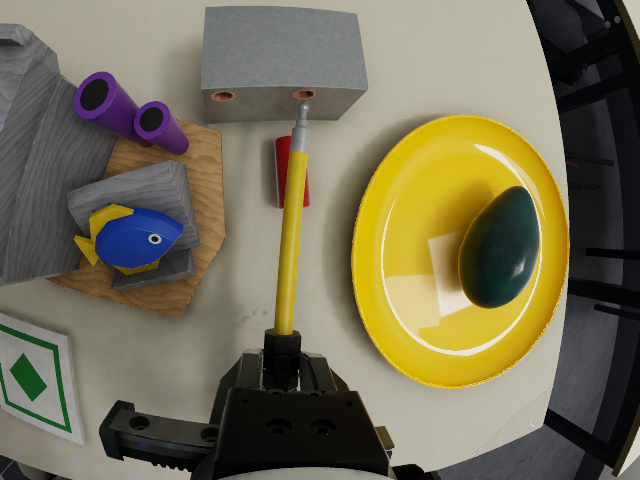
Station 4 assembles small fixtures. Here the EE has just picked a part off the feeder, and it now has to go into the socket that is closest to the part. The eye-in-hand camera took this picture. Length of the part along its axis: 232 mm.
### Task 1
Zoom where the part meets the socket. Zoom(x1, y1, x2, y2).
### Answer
zoom(250, 70, 350, 170)
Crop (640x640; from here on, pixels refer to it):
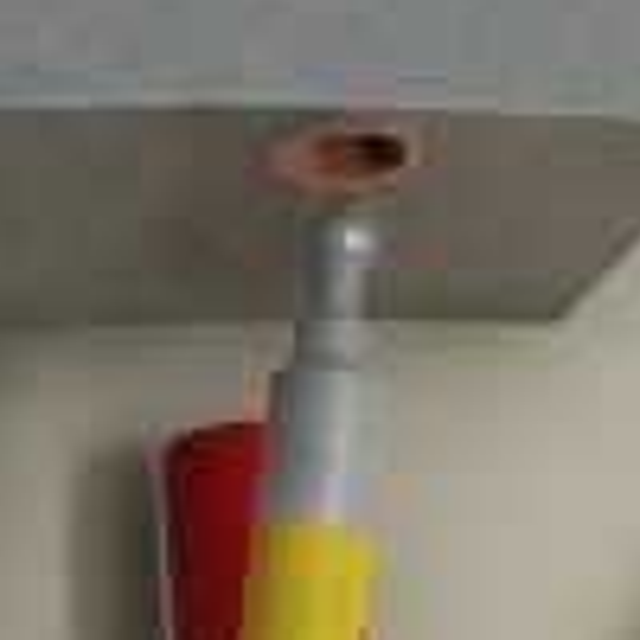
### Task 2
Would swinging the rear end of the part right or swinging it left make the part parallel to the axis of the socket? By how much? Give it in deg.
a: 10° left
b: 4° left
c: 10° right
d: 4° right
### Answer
c
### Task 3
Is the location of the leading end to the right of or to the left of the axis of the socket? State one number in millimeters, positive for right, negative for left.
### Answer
-0.1
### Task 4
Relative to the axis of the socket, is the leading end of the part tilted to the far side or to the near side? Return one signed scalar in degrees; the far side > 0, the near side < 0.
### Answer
4
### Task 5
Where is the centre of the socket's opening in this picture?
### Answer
(346, 157)
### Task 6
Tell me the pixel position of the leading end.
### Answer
(347, 193)
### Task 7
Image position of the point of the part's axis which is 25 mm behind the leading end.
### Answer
(316, 474)
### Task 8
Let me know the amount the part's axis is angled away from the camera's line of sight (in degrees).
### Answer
63°
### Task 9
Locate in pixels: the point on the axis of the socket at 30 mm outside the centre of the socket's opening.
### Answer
(373, 499)
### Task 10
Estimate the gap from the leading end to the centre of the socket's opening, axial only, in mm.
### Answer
3.5 mm
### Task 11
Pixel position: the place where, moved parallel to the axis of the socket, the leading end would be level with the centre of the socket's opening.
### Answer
(345, 156)
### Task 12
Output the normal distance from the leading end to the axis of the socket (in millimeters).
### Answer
0.3 mm
